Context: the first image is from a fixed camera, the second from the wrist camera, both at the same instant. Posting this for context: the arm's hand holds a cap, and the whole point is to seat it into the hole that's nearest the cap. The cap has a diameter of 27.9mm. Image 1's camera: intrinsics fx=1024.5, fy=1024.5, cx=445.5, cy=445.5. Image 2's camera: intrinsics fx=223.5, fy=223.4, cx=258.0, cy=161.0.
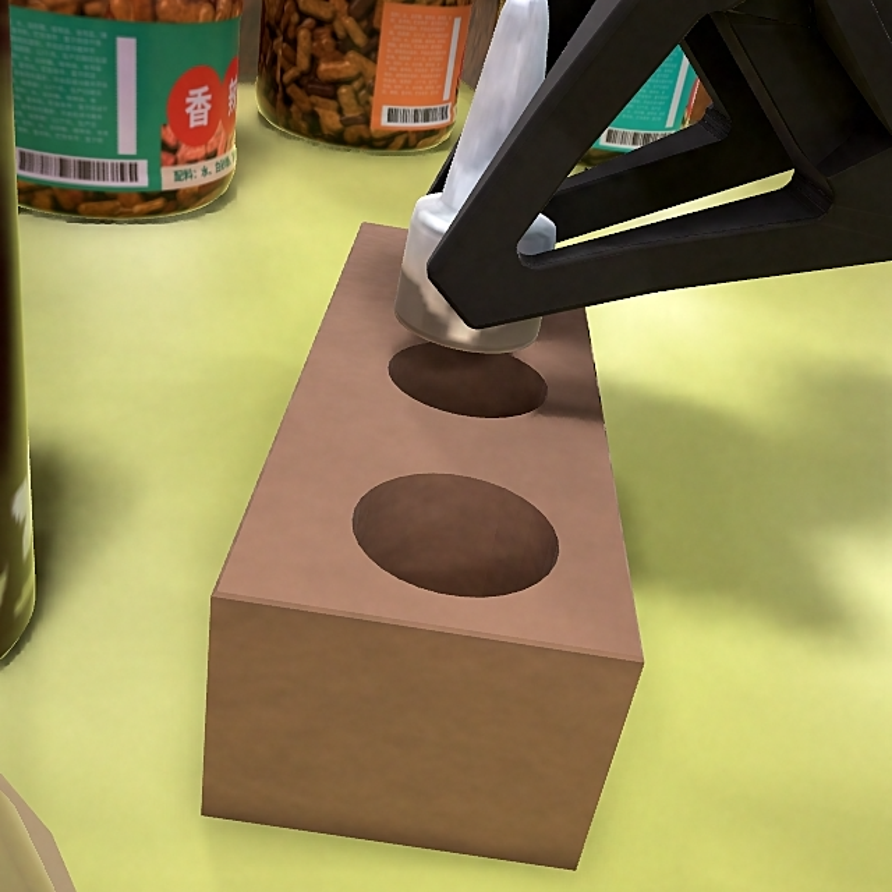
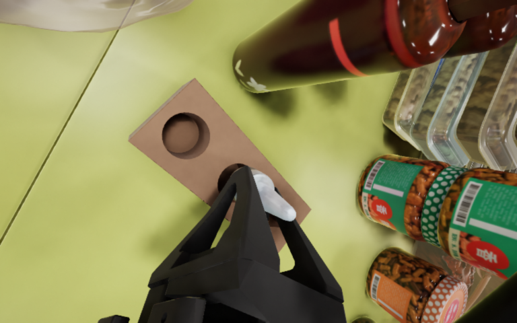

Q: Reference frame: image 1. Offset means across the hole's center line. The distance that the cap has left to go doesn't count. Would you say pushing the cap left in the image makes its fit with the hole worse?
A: Yes
